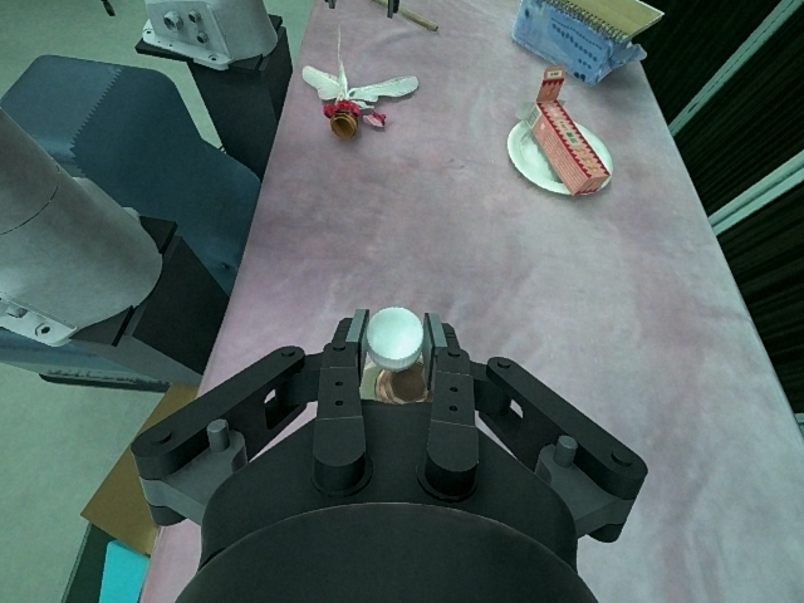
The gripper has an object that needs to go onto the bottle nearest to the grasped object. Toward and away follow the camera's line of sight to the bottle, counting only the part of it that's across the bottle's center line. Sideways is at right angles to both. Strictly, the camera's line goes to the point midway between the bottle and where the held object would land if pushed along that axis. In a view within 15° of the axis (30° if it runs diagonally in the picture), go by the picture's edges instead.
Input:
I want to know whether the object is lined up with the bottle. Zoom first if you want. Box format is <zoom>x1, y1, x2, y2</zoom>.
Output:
<zoom>290, 270, 470, 450</zoom>
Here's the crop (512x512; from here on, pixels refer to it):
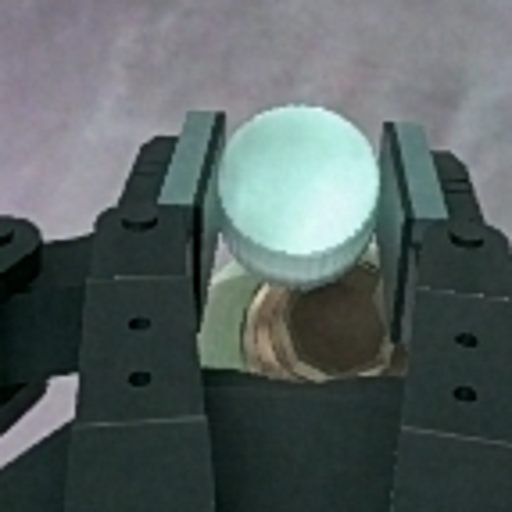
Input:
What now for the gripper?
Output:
Swing the object's rear end 5 degrees right and 2 degrees towards the camera, pivoting on its lower end. Move the object 15.0 mm right and 10.6 mm towards the camera. Then push it straight on.
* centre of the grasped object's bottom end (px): [297, 212]
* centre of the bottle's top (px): [342, 317]
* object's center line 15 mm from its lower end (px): [298, 179]
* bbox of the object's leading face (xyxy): [218, 142, 376, 289]
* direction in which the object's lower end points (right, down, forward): [-0.03, 0.49, 0.87]
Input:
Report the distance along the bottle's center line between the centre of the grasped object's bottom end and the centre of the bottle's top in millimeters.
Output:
Unclear from nearly end-on: probably 0 to 20 mm. A look from the side would help.
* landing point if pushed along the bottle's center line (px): [290, 237]
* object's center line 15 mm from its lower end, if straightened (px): [305, 185]
